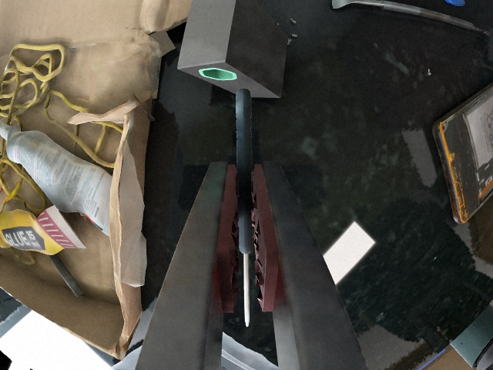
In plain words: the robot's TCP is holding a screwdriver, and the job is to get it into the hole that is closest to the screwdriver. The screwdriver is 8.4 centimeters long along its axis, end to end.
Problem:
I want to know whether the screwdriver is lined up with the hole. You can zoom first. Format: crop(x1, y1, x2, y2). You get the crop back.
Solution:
crop(180, 50, 330, 200)
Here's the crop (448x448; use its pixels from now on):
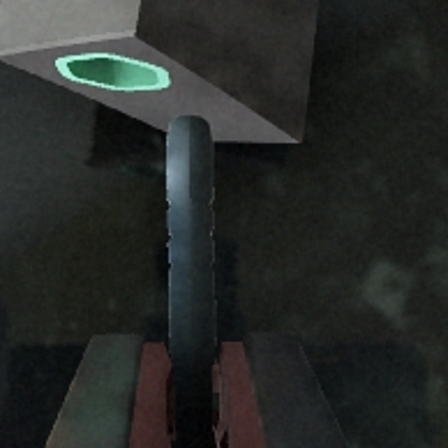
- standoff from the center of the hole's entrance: 5.2 mm
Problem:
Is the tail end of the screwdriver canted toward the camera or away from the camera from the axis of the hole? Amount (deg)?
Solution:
toward, 3 degrees
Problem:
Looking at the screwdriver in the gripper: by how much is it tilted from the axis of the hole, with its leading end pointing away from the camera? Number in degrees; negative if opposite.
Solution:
3
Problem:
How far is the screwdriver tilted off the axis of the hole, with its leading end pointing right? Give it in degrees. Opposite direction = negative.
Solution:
-8
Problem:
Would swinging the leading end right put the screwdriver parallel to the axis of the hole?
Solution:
yes
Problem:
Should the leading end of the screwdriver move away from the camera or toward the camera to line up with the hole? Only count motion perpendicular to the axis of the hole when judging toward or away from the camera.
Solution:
away
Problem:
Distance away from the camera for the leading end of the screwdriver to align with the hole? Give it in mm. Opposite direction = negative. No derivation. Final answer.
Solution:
4.3
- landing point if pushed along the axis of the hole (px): [195, 72]
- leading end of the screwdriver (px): [189, 118]
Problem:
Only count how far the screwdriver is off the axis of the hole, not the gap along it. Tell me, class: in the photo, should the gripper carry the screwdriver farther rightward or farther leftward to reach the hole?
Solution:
It should carry it farther leftward.
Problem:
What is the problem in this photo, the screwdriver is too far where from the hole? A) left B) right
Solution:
B
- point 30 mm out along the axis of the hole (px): [77, 341]
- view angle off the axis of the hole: 73 degrees
